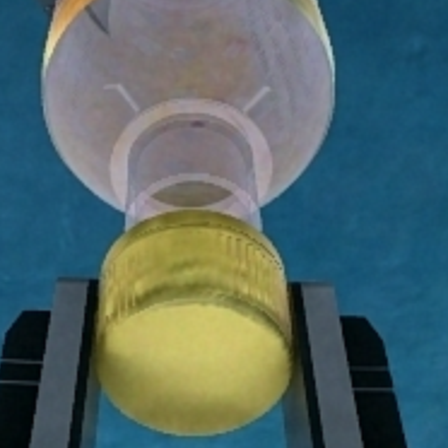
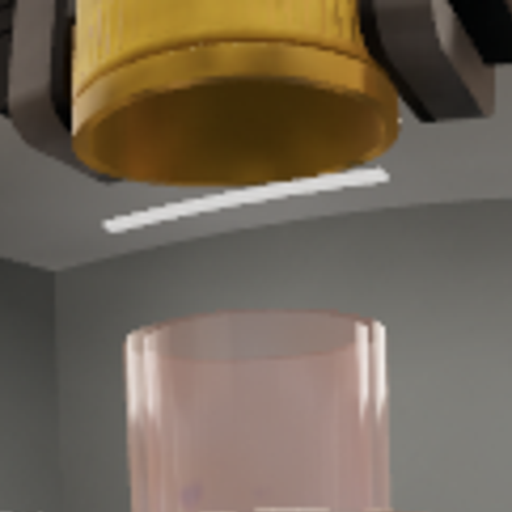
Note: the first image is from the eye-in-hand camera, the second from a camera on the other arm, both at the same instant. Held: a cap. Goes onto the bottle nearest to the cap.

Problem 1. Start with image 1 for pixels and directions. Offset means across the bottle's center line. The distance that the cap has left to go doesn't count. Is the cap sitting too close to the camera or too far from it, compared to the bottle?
Too close
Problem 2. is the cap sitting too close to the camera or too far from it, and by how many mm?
too close to the camera, 4.3 mm
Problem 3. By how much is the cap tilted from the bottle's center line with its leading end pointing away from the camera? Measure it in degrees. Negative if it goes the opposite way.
1
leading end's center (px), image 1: [192, 285]
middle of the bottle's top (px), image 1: [193, 230]
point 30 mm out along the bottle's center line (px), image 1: [195, 342]
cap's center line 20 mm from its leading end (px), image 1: [194, 370]
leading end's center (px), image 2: [236, 137]
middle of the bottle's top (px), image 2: [254, 336]
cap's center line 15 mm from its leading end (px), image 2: [234, 16]
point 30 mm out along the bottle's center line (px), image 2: [250, 78]
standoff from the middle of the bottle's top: 20.9 mm
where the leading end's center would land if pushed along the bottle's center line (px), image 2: [239, 328]
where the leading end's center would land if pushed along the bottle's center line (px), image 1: [190, 211]
